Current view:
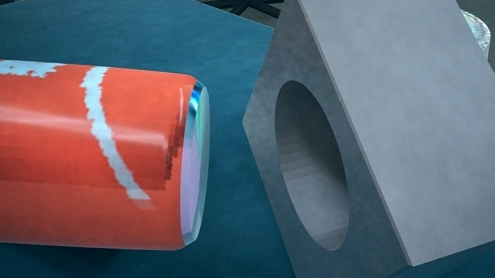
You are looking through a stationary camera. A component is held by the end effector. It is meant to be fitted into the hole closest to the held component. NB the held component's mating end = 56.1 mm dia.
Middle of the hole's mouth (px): (307, 165)
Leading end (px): (200, 163)
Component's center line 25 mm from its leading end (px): (121, 157)
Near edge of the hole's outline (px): (342, 159)
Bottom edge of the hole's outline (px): (329, 250)
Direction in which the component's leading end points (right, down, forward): [1.00, 0.06, -0.03]

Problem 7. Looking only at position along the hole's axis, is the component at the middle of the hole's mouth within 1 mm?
No
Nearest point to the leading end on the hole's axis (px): (207, 191)
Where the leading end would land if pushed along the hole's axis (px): (301, 138)

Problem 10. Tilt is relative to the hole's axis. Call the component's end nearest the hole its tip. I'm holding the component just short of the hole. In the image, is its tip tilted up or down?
Down

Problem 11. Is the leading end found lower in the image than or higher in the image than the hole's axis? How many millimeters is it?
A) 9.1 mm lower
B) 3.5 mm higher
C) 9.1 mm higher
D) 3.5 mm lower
C

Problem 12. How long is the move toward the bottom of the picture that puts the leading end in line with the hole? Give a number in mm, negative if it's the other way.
9.1

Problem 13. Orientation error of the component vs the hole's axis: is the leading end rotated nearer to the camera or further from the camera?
Nearer

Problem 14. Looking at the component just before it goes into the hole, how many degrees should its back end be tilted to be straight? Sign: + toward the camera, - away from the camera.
+17.2°
